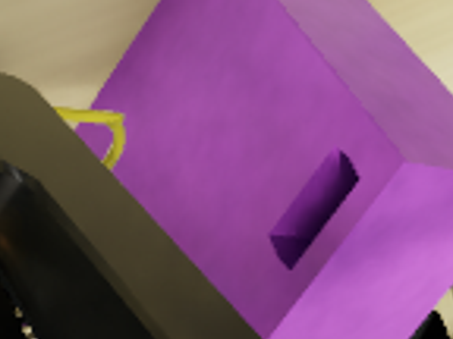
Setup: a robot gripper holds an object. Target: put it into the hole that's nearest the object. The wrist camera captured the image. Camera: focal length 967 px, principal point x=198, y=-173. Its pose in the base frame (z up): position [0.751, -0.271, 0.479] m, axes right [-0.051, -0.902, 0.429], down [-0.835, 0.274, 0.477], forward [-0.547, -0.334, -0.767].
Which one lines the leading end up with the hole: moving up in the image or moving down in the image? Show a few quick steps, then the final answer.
Leading end at x=116, y=158, hole at x=312, y=207
Gap along the axis ≈ 28.1 mm
Pushed straight in, it lands at x=299, y=182
Its miss has a component of 24.0 px up in the image
Scale that way ≈ 8.89 px/mm
Offset = 24.0 / 8.89 = 2.7 mm
Final answer: Down
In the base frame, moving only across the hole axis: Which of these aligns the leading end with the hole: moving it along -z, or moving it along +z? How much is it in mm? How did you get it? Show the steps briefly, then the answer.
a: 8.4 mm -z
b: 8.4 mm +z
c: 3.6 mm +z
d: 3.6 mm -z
Move down in the image ≈ 2.7 mm, along [-0.59, 0.47, 0.66]
Move farther from the camera ≈ -2.4 mm, along [-0.51, 0.41, -0.75]
z: 2.7 × 0.66 + -2.4 × -0.75 = 3.6 mm
Final answer: c
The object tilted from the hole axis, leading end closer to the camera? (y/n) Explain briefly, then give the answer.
Leading end at x=116, y=158
10 mm back along its center line: x=40, y=155
If it were straight, that would be at x=35, y=147
The difference has a component of 5.7 px closer to the camera
At about 5.72 px/mm, that's 5.7 / 5.72 = 1.0 mm
Its back end leans asin(1.0 / 10) = 6° that way, so its leading end points farther from the camera
Final answer: No
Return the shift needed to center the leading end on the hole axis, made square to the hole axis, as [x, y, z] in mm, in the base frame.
[-0.3, 0.3, 3.6]
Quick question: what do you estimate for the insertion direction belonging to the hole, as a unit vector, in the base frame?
[-0.63, -0.78, 0.00]
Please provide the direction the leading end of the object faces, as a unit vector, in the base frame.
[-0.64, -0.76, -0.12]
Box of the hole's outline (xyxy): [266, 141, 362, 274]
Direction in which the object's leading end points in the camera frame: [0.67, 0.27, 0.69]
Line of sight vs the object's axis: 47 degrees
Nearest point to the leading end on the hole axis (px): x=127, y=187
